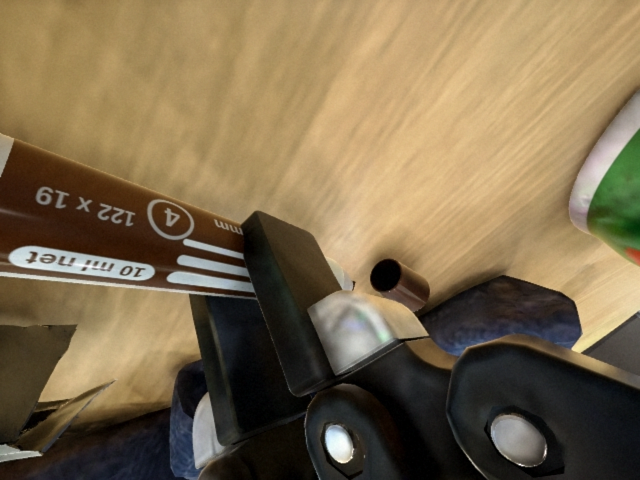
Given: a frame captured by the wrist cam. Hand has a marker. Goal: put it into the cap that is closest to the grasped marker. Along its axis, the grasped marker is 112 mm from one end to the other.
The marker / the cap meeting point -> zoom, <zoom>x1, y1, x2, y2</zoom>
<zoom>310, 230, 440, 360</zoom>
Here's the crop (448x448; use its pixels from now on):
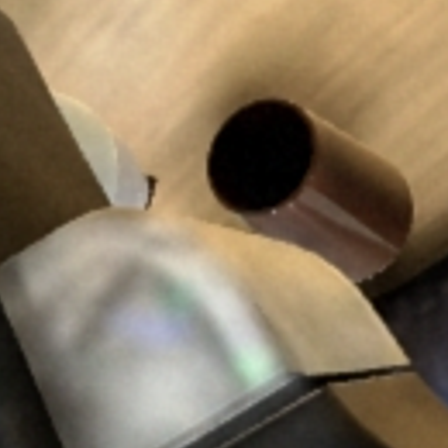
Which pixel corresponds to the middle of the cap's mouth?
(259, 155)
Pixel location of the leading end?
(152, 194)
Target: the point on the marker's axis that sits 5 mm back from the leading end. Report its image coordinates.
(130, 189)
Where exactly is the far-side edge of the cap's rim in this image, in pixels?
(219, 133)
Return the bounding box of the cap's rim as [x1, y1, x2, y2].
[210, 102, 312, 210]
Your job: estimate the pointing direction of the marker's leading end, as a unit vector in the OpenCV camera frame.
[0.58, 0.25, 0.77]
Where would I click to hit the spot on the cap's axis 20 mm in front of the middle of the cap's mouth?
(165, 91)
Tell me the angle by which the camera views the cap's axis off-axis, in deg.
37°
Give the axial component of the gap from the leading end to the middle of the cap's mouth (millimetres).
10.2 mm
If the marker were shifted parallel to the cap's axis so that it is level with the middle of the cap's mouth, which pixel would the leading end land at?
(199, 221)
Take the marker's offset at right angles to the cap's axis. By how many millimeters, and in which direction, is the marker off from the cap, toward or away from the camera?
2.5 mm away from the camera
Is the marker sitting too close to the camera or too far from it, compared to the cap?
Too far
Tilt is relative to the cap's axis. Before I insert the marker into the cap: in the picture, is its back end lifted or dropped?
Dropped
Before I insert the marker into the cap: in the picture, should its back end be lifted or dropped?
Lifted
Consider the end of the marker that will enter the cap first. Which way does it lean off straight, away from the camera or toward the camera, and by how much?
Away from the camera, 12°
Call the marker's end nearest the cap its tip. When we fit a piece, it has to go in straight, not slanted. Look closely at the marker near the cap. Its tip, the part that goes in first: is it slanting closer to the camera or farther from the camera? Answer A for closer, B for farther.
B
